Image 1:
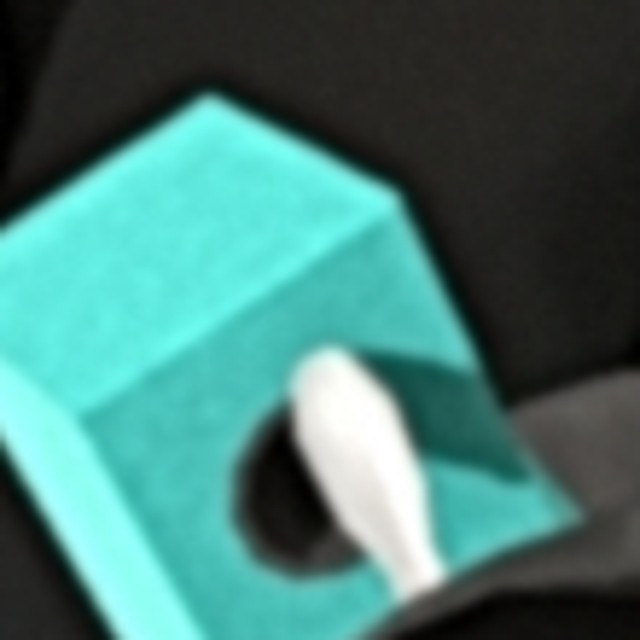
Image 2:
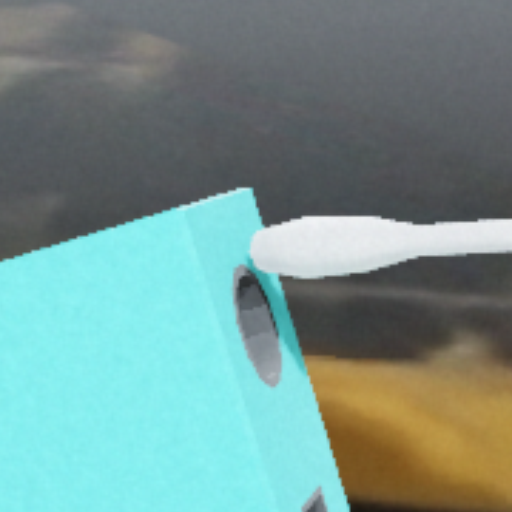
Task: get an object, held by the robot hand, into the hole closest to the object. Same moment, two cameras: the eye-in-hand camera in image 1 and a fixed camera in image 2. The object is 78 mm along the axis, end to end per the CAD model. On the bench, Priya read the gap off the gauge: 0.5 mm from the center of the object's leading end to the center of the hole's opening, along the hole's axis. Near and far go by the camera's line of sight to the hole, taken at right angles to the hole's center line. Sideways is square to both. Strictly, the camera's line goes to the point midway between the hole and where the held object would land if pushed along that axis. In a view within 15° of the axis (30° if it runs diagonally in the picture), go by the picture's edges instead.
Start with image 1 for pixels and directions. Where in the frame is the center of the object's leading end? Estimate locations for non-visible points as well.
[319, 365]

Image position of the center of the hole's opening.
[323, 483]

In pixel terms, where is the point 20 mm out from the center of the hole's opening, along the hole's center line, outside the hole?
[509, 619]

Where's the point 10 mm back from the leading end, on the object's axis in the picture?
[373, 481]

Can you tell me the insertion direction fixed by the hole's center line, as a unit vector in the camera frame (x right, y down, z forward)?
[-0.46, -0.34, 0.82]

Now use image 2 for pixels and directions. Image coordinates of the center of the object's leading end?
[249, 251]

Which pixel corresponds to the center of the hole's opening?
[257, 325]

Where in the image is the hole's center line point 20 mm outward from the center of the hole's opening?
[490, 261]

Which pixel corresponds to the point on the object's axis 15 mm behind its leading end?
[411, 240]

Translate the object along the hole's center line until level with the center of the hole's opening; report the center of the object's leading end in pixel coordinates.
[244, 252]

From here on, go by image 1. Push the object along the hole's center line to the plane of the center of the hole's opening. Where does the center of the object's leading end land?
[316, 363]

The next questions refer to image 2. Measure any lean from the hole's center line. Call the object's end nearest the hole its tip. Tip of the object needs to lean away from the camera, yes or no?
No

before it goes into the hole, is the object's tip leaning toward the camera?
no

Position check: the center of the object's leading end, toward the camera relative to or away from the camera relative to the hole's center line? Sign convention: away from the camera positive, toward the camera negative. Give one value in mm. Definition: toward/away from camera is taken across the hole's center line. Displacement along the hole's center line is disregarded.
2

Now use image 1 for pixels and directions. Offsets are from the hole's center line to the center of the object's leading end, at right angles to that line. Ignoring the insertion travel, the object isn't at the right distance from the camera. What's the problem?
It's too close to the camera.

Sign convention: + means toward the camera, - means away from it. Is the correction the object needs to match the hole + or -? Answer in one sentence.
The correction is -.
